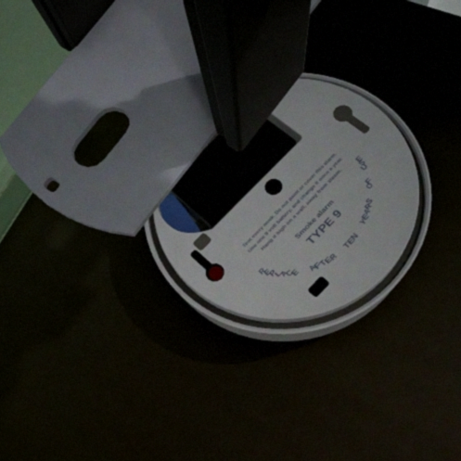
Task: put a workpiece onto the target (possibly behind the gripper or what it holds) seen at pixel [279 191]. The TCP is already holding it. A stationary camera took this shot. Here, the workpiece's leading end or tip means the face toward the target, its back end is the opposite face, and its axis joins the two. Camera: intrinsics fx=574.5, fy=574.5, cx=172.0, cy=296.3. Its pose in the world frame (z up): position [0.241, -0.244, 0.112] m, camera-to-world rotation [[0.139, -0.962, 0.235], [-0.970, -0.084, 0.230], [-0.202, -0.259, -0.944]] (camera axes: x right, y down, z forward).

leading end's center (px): (172, 69)
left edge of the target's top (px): (152, 218)
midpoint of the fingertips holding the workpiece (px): (173, 55)
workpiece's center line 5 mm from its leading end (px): (168, 55)
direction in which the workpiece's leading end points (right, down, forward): [0.20, 0.26, 0.94]
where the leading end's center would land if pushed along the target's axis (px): (214, 200)

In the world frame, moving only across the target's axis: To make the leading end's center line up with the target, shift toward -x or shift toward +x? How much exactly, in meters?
+x, 0.0045 m

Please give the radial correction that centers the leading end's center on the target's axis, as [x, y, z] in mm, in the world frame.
[4.5, -23.0, 0.0]

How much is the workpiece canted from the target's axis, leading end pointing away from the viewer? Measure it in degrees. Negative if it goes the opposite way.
0

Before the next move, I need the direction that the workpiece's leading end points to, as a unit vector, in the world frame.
[0.00, 0.00, -1.00]

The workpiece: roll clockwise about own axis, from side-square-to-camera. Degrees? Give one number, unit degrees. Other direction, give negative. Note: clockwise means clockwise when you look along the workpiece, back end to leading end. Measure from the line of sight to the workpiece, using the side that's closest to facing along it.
-34

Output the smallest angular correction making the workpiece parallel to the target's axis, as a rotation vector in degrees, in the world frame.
[0, 0, 0]
